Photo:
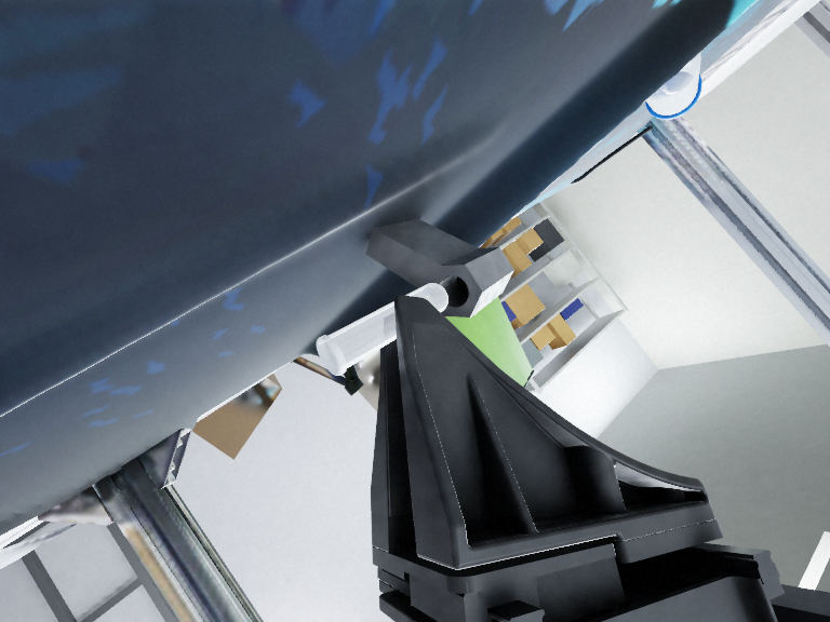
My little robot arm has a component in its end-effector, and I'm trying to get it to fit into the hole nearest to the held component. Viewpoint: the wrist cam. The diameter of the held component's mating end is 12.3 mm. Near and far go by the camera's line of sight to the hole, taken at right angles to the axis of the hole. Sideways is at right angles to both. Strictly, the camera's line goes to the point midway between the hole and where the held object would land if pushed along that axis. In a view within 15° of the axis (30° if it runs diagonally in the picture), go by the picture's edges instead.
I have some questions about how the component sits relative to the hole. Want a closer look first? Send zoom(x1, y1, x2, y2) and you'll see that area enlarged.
zoom(350, 230, 490, 370)
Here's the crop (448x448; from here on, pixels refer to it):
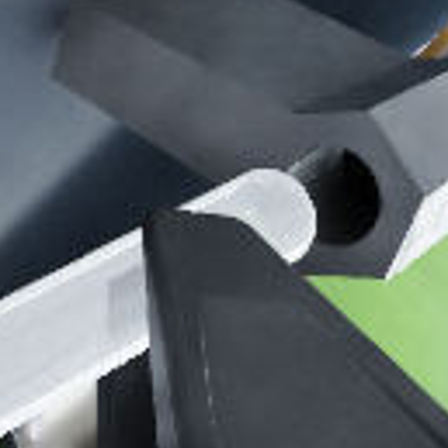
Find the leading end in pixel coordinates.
(296, 202)
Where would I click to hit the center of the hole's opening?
(331, 196)
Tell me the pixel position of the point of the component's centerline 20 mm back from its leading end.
(178, 267)
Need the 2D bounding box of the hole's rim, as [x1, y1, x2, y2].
[284, 145, 380, 246]
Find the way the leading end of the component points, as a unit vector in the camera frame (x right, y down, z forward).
[0.72, -0.41, 0.56]
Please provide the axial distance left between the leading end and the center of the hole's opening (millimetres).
1.3
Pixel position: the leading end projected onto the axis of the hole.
(327, 199)
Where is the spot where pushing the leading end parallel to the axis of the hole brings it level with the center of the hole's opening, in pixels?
(301, 199)
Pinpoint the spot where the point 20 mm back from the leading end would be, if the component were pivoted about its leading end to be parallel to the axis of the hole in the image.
(214, 249)
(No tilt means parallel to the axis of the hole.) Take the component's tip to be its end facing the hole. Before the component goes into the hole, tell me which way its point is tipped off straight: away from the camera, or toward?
Toward
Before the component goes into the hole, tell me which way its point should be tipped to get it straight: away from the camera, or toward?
Away
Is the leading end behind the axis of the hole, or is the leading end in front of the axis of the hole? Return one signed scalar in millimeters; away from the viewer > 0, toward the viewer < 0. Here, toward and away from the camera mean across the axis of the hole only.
4.0
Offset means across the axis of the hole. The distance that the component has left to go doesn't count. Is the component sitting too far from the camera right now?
Yes
